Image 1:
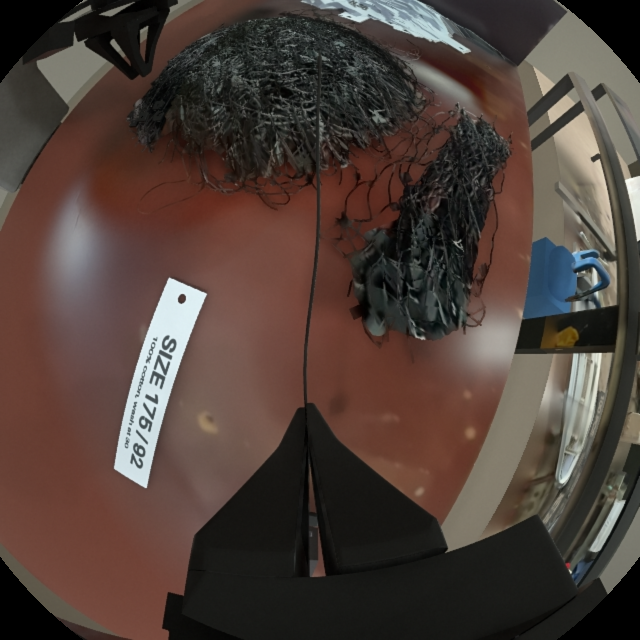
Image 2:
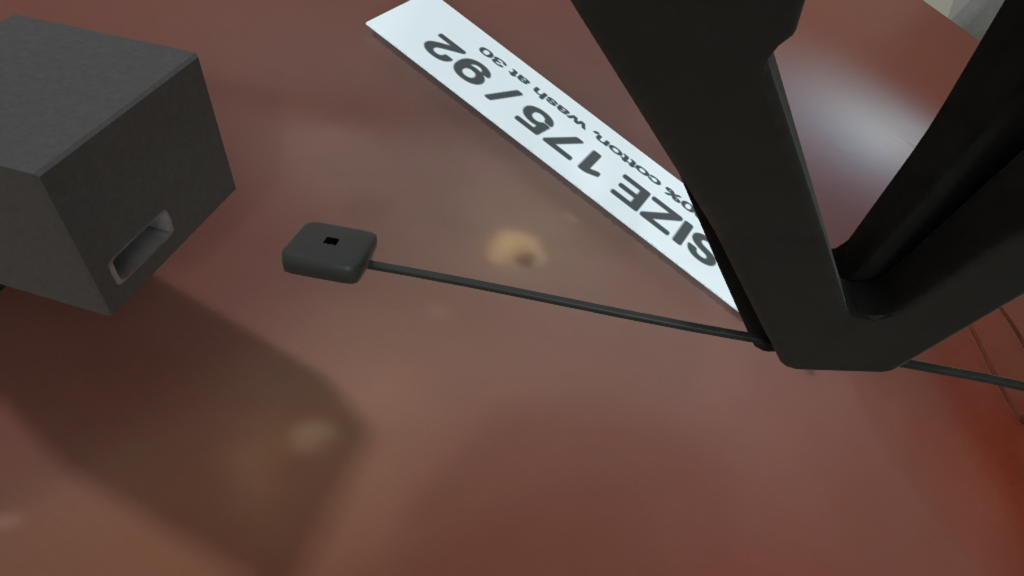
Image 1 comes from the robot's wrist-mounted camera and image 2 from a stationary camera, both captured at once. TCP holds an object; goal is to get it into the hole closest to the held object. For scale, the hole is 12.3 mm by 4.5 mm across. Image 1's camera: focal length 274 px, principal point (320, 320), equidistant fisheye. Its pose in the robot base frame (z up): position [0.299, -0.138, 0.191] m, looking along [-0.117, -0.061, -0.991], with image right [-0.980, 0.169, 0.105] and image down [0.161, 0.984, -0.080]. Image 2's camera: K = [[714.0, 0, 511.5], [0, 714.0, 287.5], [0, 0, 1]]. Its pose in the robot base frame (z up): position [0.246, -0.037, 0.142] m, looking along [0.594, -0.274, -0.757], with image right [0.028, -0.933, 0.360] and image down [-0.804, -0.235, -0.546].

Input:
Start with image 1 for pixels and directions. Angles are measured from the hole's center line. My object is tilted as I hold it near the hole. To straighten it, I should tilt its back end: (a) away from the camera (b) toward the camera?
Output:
b
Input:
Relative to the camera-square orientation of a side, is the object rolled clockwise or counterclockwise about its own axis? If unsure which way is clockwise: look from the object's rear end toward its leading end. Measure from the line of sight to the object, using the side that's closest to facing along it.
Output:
Clockwise
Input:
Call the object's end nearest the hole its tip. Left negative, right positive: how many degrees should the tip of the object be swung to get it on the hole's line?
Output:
-8°
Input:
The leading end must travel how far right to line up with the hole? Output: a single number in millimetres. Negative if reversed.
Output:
-2.1
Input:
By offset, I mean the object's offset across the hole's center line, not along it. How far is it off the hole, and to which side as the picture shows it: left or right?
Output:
2.1 mm to the right
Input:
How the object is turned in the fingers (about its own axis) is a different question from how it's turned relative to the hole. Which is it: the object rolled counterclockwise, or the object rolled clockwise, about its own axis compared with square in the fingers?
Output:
Clockwise
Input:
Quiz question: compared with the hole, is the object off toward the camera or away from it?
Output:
Toward it
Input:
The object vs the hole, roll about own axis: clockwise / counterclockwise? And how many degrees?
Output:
Clockwise, 15 degrees
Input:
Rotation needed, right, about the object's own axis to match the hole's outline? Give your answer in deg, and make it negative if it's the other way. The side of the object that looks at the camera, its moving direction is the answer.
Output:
15
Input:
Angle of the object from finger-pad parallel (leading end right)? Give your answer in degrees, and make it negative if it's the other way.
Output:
-3
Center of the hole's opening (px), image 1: (302, 533)
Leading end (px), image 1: (308, 524)
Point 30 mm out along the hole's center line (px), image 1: (308, 509)
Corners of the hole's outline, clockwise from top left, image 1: (293, 529), (312, 531), (312, 536), (293, 535)
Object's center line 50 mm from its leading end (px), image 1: (308, 462)
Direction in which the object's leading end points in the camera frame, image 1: [-0.02, 0.98, 0.21]
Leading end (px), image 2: (292, 244)
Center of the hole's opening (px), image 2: (142, 246)
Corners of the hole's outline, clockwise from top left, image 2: (111, 261), (163, 211), (171, 233), (121, 282)
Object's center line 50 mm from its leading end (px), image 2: (645, 313)
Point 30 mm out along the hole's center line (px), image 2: (315, 293)
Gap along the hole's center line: 28.4 mm
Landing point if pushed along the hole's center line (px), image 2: (119, 199)
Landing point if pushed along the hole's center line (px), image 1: (302, 545)
